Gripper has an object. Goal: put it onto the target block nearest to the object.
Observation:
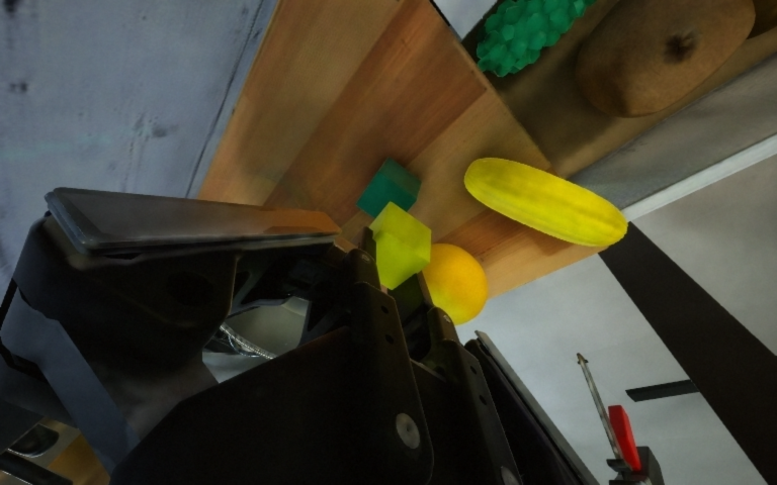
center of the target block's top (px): (384, 203)
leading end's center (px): (396, 231)
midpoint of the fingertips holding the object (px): (384, 259)
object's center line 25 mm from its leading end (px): (390, 259)
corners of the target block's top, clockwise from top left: (377, 171), (417, 200), (390, 230), (354, 205)
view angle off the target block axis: 30.5°
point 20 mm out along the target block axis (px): (376, 219)
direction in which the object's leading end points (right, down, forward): [0.15, -0.58, 0.80]
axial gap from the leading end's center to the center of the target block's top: 18.2 mm
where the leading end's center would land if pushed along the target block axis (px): (402, 216)
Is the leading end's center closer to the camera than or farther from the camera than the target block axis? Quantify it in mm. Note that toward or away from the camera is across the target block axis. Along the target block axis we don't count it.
farther, 4.0 mm
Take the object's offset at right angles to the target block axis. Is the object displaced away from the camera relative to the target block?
Yes
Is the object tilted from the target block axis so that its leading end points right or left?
left
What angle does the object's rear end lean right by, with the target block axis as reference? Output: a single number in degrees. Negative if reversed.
3.7
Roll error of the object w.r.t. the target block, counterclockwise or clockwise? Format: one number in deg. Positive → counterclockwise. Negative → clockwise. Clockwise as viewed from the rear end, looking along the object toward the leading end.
-1.2
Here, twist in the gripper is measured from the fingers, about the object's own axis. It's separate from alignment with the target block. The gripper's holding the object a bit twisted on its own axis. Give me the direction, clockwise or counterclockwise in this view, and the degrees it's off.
Counterclockwise, 5.0°
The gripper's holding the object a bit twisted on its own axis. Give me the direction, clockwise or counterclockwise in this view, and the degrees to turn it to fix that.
Clockwise, 5.0°
